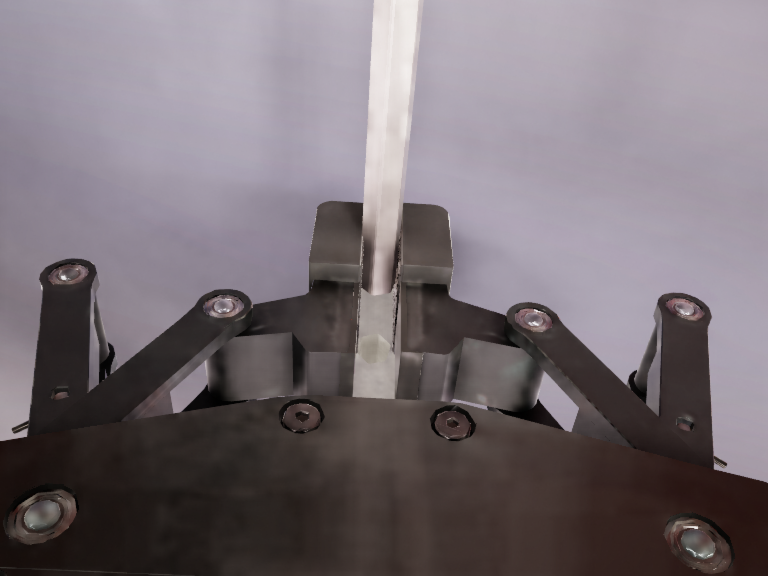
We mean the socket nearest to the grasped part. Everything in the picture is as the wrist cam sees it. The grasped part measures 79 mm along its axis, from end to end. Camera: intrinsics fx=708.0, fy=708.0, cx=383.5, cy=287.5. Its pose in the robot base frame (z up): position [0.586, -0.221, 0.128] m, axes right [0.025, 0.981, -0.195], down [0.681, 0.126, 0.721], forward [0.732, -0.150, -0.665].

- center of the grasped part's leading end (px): [377, 284]
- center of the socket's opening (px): [373, 348]
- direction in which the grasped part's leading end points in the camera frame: [-0.06, 0.71, 0.70]
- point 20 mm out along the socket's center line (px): [377, 303]
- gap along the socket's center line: 34 mm
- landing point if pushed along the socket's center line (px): [370, 365]
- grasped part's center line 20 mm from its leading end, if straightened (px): [382, 214]

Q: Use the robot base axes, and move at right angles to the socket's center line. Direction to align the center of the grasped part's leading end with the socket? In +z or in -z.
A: -z

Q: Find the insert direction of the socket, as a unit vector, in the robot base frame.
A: [0.97, -0.12, -0.21]

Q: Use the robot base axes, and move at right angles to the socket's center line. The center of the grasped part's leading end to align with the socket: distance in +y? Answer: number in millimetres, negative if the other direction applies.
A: 0

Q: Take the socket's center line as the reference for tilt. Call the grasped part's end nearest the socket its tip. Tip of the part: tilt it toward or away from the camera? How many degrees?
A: Away, 16°

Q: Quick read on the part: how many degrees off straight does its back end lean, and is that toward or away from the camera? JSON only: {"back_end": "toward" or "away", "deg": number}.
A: {"back_end": "away", "deg": 16}

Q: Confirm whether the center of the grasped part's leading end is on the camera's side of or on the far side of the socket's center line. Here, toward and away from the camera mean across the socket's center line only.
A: camera's side

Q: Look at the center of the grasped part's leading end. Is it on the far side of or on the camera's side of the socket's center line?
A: camera's side

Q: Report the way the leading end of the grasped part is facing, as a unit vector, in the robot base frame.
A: [1.00, -0.08, 0.06]
